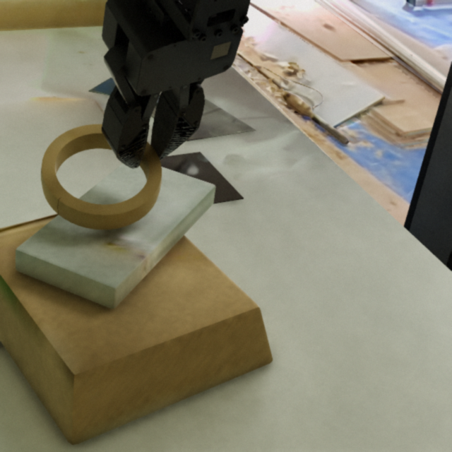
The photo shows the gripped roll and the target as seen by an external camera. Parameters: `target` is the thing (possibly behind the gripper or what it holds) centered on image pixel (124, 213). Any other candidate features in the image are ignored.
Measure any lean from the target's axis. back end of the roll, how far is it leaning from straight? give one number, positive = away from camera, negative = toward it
-19°
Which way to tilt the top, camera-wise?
Away from the camera.
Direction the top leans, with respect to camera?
Toward the camera.
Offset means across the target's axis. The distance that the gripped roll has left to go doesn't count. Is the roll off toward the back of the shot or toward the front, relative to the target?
Toward the back
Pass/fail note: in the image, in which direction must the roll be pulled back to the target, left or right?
Right
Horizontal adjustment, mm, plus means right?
20.1 mm
